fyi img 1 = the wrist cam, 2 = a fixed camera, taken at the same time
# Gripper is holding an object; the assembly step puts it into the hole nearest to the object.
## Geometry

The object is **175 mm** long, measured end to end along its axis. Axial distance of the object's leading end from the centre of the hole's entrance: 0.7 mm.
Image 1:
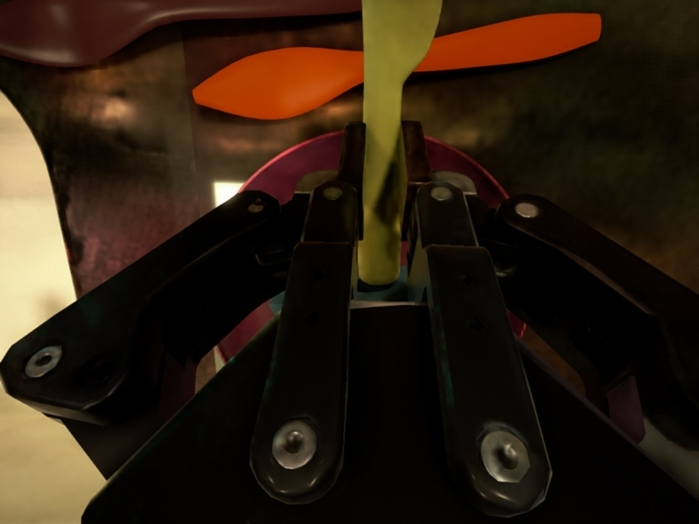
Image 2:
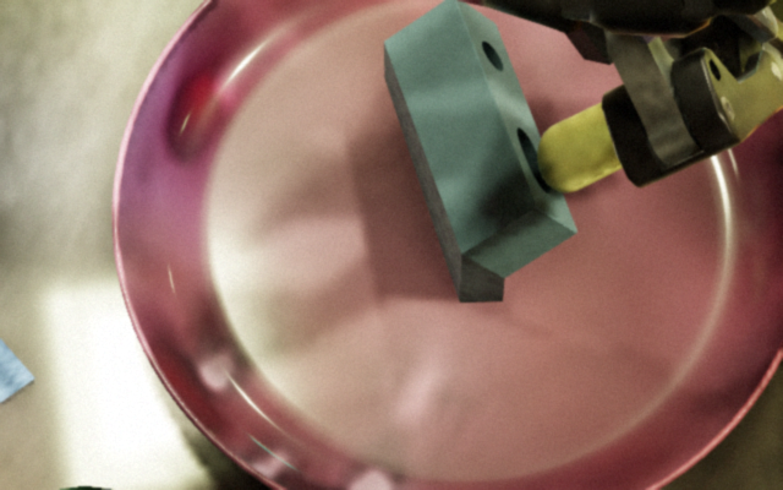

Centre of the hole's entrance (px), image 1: [371, 284]
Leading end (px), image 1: [378, 283]
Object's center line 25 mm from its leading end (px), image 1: [379, 247]
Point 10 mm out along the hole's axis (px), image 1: [369, 272]
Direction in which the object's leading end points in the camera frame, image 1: [0.05, 0.70, 0.72]
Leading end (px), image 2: [539, 169]
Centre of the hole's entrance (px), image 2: [533, 160]
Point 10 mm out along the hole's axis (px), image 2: [563, 141]
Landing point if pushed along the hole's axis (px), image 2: [537, 171]
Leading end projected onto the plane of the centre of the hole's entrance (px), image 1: [378, 284]
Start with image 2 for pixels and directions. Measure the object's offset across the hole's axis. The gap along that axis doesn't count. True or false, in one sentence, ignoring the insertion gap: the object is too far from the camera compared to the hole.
False, it is not too far from the camera.
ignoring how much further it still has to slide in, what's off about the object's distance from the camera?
it's too close
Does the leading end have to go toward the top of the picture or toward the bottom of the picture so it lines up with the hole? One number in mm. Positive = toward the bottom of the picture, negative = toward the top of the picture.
-3.0
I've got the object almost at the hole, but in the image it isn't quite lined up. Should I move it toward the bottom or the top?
top
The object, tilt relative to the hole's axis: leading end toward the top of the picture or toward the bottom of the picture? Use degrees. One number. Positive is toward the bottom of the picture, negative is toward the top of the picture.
-6.5
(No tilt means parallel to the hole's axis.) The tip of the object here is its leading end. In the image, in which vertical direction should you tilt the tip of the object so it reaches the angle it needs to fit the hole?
Down
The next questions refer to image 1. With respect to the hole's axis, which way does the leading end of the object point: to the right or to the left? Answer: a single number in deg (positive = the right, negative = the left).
-6.2
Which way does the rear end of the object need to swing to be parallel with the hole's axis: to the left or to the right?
Left
